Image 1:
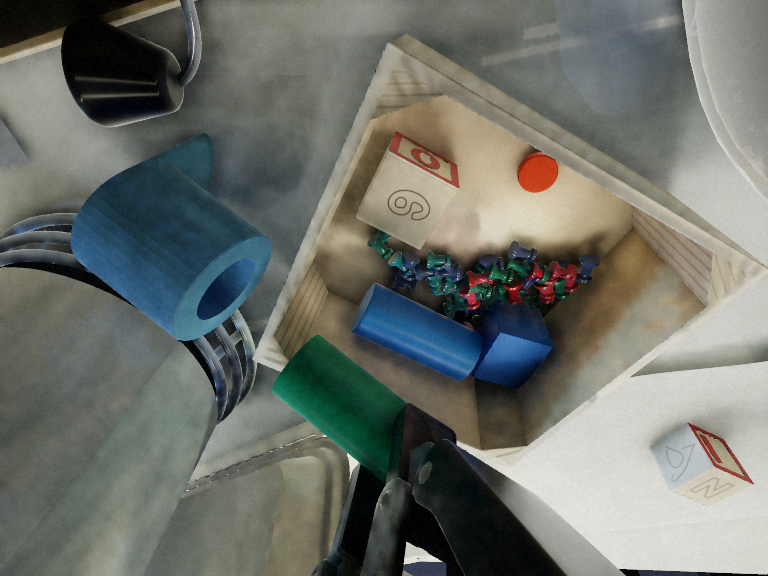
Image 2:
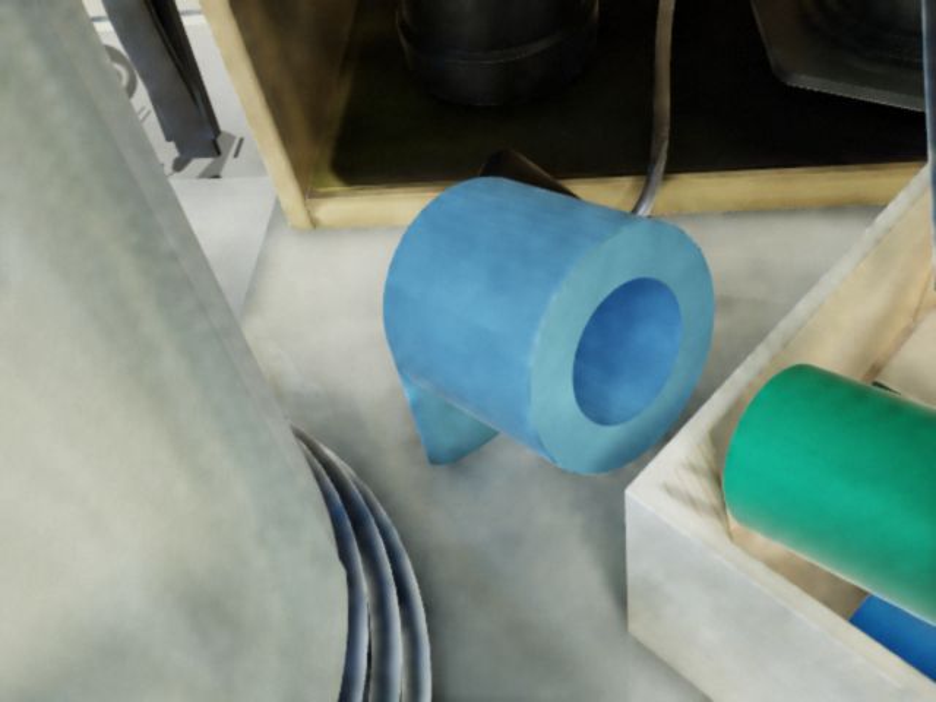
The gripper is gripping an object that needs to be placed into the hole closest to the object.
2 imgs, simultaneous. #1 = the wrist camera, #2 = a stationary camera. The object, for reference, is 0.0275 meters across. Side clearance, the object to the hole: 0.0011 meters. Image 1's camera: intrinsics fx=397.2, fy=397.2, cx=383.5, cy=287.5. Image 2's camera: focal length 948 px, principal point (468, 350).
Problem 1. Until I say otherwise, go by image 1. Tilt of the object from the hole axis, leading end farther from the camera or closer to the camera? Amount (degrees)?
1° farther
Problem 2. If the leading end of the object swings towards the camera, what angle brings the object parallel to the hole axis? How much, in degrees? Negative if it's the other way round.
+1
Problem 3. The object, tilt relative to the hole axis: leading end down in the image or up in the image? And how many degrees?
0°
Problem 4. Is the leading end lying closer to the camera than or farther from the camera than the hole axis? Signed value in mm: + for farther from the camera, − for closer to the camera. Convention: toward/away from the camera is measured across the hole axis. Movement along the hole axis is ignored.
+3.6
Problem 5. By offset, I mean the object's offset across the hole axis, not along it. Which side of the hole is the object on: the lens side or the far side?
the far side
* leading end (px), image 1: (295, 362)
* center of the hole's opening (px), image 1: (227, 289)
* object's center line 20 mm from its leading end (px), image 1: (336, 394)
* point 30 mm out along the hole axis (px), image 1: (288, 336)
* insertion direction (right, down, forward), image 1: [-0.80, -0.60, 0.07]
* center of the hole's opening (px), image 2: (629, 353)
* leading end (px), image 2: (776, 445)
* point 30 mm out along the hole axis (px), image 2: (762, 409)
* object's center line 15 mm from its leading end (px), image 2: (864, 483)
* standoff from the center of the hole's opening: 38.0 mm
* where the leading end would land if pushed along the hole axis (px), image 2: (603, 367)
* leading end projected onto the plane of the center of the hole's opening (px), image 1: (219, 302)
